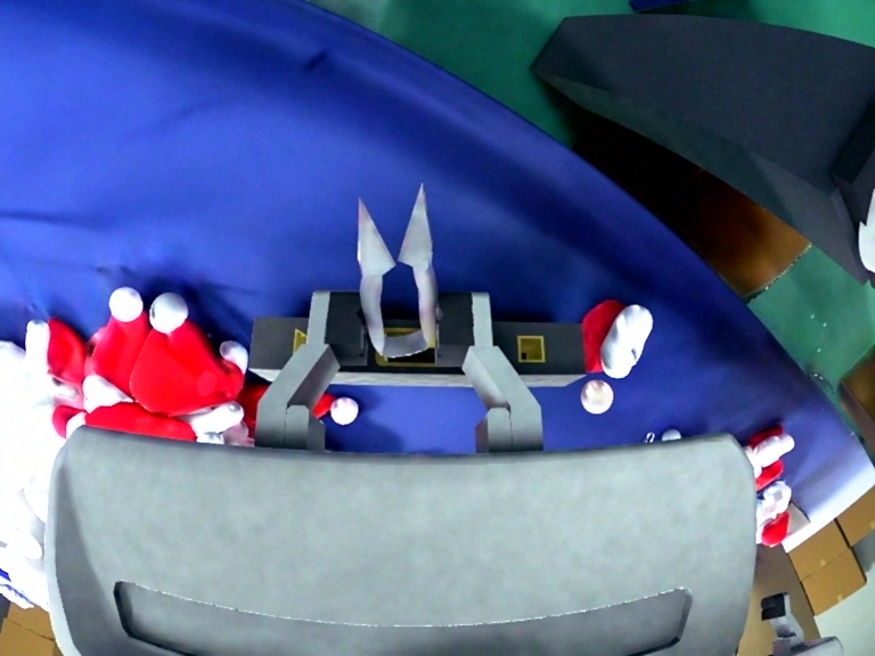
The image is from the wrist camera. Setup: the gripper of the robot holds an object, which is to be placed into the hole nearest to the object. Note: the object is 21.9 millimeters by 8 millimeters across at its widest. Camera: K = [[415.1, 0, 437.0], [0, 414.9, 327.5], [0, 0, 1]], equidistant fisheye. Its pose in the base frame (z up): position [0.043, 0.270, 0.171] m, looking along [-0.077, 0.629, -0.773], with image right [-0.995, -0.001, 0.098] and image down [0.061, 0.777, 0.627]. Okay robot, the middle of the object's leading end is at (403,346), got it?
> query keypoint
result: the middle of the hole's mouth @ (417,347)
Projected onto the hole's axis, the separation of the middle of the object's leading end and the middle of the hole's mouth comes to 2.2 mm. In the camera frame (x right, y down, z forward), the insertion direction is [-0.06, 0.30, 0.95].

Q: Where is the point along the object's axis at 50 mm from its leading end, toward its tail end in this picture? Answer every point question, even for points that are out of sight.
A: (399,297)
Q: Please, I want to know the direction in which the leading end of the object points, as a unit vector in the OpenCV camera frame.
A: [-0.05, 0.31, 0.95]
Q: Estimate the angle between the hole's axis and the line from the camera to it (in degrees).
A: 14.7°
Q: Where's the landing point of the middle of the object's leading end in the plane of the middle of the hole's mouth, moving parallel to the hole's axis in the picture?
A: (403,347)
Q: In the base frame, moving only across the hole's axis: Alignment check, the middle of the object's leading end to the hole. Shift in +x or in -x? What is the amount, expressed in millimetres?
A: -x, 5.2 mm
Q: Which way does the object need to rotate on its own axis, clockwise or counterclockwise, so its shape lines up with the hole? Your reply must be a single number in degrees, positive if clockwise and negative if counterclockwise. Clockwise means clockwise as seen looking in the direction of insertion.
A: 11.4
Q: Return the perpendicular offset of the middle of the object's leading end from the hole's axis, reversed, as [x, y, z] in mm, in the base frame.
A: [-5.2, 0.1, 0.2]
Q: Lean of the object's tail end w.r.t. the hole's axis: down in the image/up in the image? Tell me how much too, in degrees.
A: Up, 0.6°
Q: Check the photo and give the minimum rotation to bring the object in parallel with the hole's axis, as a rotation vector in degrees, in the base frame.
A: [-1, 0, 0]
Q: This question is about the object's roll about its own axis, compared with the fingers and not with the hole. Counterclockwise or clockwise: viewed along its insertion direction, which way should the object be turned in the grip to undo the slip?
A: It should be turned clockwise in the grip.
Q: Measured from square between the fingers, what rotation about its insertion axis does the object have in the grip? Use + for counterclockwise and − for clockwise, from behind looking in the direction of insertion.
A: 10.9°
